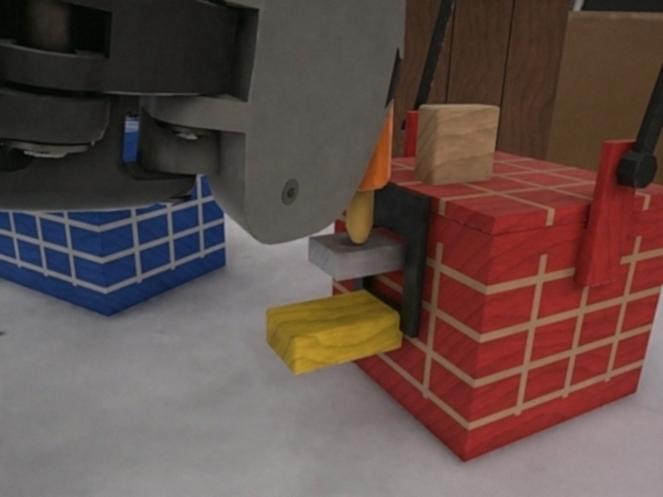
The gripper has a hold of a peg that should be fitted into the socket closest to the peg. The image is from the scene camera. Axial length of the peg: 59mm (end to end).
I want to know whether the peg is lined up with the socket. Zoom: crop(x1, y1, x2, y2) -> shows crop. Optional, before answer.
crop(290, 120, 450, 280)
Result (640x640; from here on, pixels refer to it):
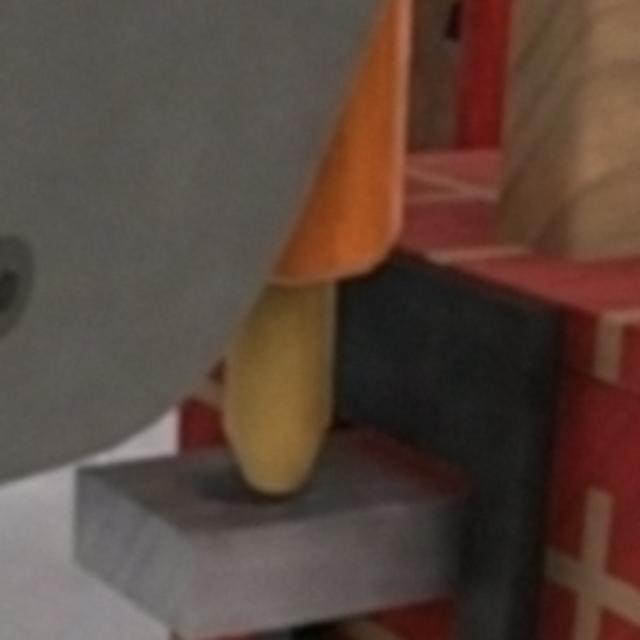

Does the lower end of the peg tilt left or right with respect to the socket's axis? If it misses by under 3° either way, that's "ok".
ok

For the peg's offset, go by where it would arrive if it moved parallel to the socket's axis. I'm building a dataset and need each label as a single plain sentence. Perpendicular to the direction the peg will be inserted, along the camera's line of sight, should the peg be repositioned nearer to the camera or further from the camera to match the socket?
It should be repositioned further from the camera.

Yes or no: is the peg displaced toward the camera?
Yes

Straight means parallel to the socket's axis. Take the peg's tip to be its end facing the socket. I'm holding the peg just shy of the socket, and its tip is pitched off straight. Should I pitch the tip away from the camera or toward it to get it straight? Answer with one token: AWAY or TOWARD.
TOWARD

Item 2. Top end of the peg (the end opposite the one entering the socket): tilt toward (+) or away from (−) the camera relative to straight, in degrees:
7°

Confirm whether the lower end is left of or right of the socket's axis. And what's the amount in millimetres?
right, 1.6 mm

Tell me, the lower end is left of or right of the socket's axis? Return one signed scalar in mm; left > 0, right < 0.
-1.6

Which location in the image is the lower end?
[275, 483]

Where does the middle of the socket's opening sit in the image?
[250, 482]

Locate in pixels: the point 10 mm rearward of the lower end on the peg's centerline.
[279, 330]

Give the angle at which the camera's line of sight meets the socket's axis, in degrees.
72°

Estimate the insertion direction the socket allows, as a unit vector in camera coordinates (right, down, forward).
[-0.03, 0.95, 0.32]

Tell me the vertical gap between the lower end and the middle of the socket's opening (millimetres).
2.7 mm

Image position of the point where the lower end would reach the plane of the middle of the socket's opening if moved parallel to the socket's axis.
[273, 524]
